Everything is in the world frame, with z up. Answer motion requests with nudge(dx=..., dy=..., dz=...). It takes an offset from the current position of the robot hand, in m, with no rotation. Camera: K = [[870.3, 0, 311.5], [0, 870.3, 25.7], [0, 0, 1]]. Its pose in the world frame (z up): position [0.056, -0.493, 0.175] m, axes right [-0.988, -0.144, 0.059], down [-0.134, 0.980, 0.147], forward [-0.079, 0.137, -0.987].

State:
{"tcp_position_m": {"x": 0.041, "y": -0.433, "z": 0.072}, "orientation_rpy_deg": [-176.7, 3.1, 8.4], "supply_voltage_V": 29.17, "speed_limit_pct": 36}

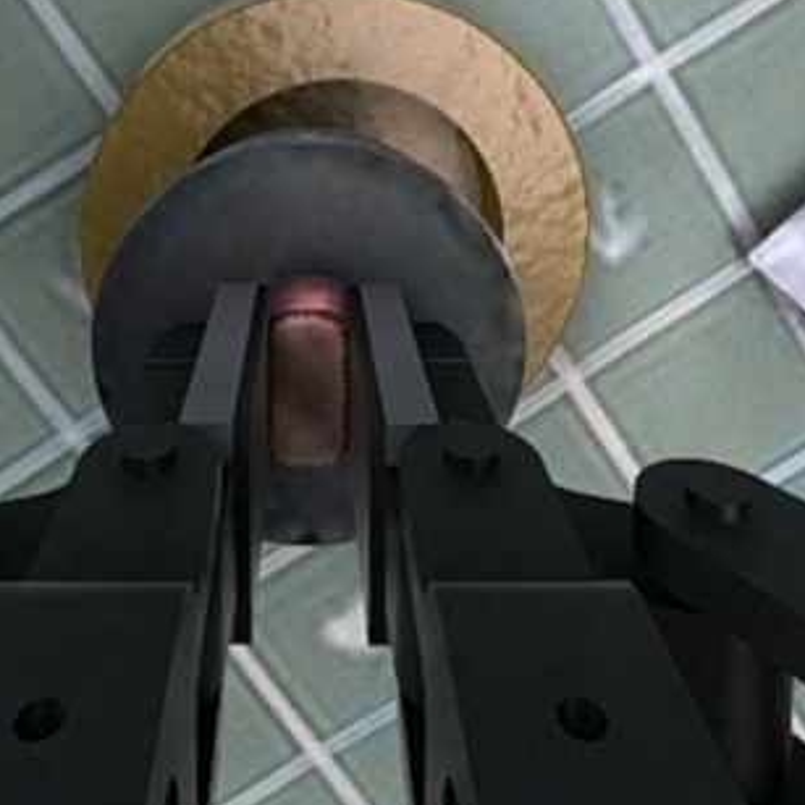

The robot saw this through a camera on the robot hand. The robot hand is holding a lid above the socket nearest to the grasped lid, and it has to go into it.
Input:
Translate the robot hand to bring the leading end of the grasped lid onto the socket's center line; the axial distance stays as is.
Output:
nudge(dx=-0.007, dy=0.000, dz=0.000)
